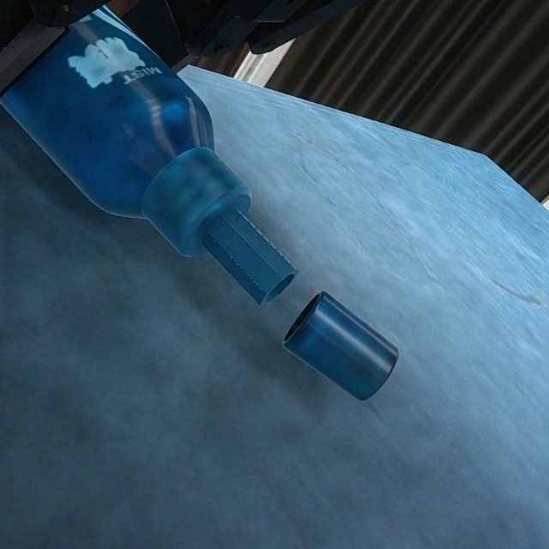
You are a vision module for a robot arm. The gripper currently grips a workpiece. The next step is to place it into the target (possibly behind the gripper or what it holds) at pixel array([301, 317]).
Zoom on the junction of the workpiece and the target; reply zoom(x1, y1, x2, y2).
zoom(70, 170, 380, 480)
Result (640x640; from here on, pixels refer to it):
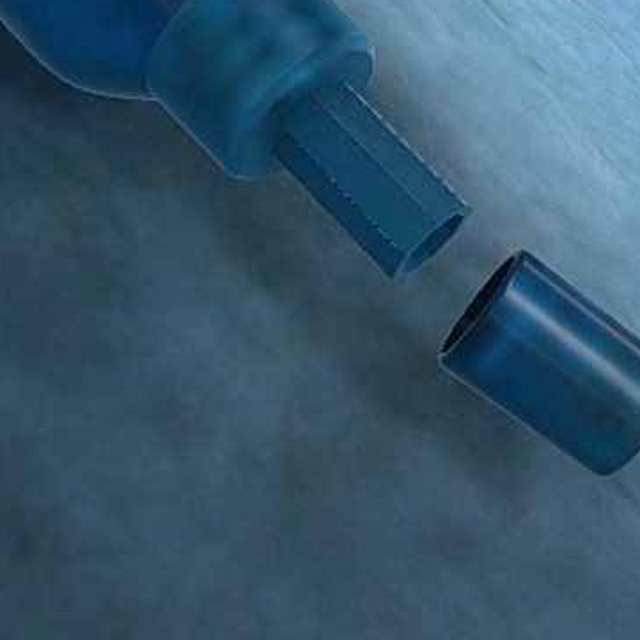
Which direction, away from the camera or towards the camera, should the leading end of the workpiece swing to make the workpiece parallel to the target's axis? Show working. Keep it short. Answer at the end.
If it were straight, the workpiece would be seen about 87° from end-on
It's seen about 102° from end-on
Its rear end leans 102 - 87 = 15° away from the camera, so its leading end points towards the camera
Final answer: away
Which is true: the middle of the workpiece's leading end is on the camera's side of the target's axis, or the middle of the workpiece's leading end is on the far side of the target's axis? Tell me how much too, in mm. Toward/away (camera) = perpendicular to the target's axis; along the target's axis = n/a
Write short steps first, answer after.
Leading end at (432, 243), target at (478, 304)
Gap along the axis ≈ 9.1 mm
Pushed straight in, it lands at (492, 287)
Its miss has a component of 1.3 px towards the camera
Scale that way ≈ 0.88 px/mm
Offset = 1.3 / 0.88 = 1.5 mm
Final answer: 1.5 mm to the camera's side
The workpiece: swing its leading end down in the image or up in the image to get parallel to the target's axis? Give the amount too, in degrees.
9° up
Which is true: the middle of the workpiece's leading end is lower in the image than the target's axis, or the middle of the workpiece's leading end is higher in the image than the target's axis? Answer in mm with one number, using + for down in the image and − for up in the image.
-2.7
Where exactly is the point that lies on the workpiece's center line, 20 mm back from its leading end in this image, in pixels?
(325, 133)
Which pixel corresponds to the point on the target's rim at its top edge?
(514, 255)
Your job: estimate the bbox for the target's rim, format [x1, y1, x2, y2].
[442, 256, 514, 353]
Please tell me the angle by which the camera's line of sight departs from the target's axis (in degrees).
84
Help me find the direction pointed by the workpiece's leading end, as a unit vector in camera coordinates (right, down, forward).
[0.68, 0.70, -0.23]
